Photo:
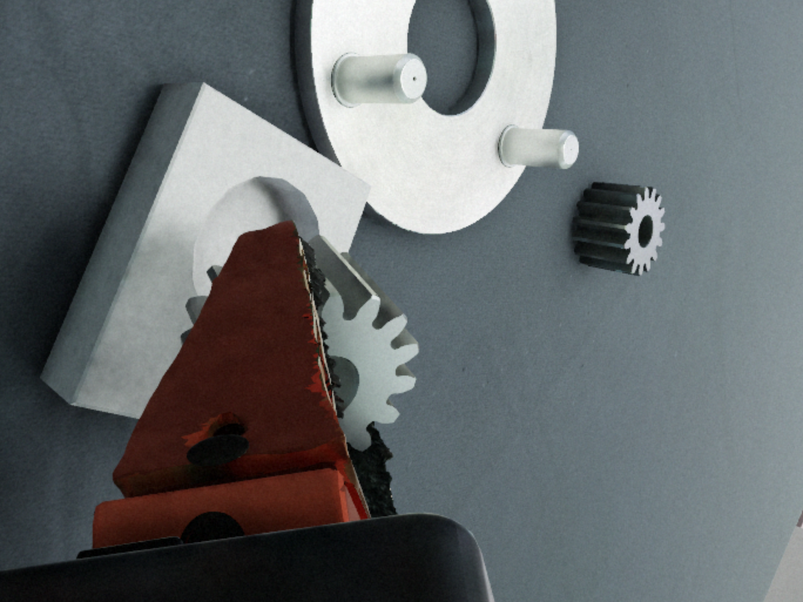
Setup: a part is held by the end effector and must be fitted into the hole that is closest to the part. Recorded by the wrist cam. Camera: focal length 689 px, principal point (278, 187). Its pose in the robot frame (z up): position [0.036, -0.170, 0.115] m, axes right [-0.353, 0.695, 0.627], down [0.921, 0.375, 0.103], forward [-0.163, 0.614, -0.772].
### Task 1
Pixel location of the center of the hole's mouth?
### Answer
(261, 256)

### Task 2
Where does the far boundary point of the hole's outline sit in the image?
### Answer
(315, 276)

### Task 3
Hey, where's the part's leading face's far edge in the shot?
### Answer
(345, 344)

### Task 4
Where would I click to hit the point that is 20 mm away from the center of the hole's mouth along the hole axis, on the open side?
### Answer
(310, 270)

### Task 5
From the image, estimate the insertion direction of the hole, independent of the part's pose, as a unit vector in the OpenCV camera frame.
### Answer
[-0.63, -0.10, 0.77]

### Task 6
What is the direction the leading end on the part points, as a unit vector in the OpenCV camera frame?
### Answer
[-0.35, -0.39, 0.85]

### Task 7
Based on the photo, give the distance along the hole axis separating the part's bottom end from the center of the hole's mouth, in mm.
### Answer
30

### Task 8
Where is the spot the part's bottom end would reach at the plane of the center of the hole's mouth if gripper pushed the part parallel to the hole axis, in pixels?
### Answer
(201, 287)

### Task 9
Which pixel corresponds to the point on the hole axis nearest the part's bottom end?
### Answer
(338, 279)

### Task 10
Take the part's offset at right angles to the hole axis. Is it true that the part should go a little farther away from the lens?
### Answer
Yes

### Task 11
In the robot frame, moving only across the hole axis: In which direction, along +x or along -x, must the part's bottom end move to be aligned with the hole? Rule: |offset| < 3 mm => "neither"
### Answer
-x

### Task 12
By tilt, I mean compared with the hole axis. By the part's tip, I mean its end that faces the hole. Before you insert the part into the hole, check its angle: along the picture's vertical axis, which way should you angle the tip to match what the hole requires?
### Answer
Down

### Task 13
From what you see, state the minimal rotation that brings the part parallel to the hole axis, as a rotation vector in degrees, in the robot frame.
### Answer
[-8, -22, 0]

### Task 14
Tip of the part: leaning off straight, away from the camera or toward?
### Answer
Away

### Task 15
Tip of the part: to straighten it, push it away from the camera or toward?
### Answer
Toward

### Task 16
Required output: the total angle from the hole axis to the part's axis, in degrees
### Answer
23.5
